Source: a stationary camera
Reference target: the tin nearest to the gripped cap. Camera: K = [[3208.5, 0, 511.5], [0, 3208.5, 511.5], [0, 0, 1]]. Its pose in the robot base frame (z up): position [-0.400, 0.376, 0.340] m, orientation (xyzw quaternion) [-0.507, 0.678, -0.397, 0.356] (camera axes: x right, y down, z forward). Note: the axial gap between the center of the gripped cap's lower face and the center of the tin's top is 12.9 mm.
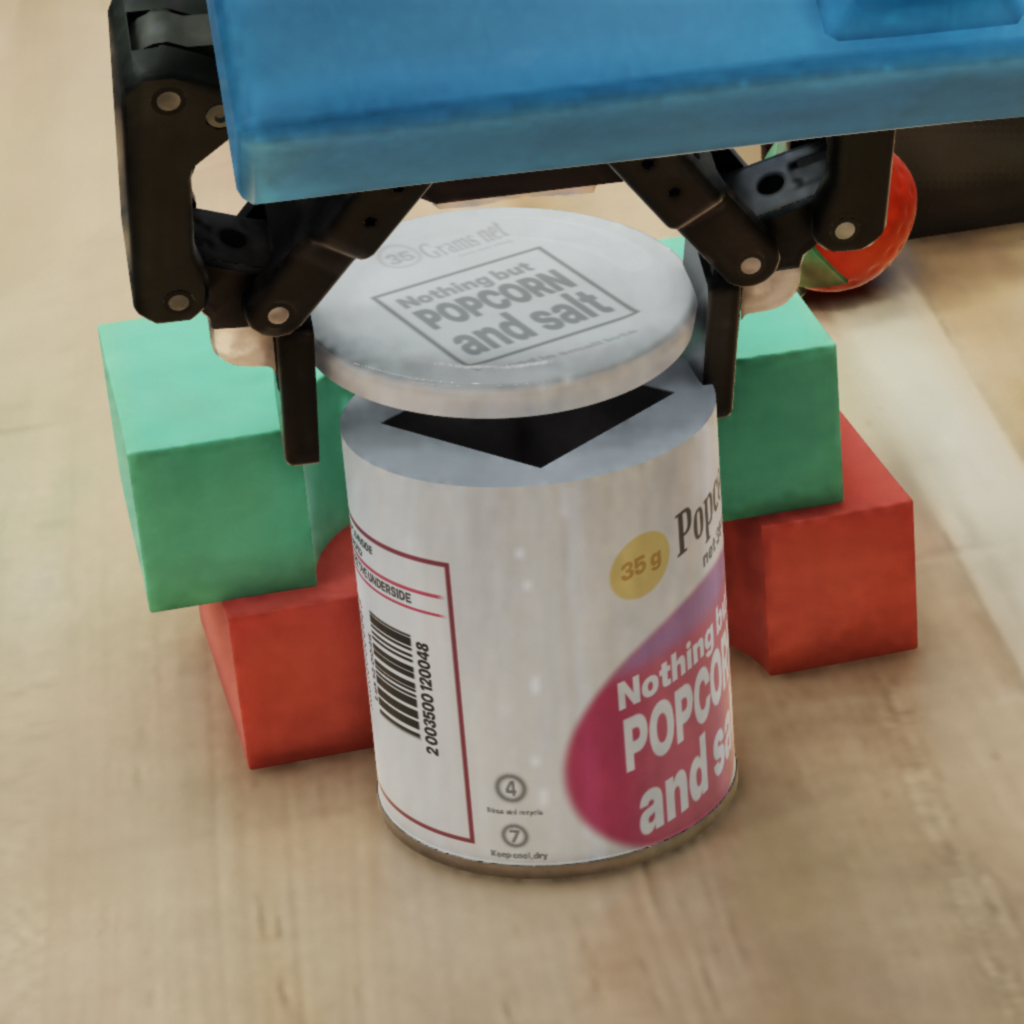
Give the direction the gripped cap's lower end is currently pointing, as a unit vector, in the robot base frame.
[0.10, 0.03, -0.99]

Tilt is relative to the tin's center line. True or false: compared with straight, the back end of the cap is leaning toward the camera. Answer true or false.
true

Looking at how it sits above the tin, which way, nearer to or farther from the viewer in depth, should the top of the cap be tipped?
Away from the viewer

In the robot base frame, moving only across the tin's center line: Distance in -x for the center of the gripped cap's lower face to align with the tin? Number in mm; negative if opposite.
12.7

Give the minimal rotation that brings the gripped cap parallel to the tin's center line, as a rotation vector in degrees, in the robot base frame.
[-1, 6, 0]

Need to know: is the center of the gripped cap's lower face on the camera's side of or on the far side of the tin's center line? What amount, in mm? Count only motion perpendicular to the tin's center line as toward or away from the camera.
Far side, 12.1 mm

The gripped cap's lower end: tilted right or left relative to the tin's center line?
Left

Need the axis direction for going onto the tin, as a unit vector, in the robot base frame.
[0.00, 0.00, -1.00]
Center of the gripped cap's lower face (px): [497, 324]
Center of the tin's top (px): [527, 406]
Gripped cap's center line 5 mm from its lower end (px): [496, 302]
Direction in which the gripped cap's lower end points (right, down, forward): [0.03, 0.86, 0.51]
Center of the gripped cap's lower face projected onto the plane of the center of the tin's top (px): [503, 384]
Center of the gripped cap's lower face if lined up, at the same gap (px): [522, 346]
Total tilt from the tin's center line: 6°
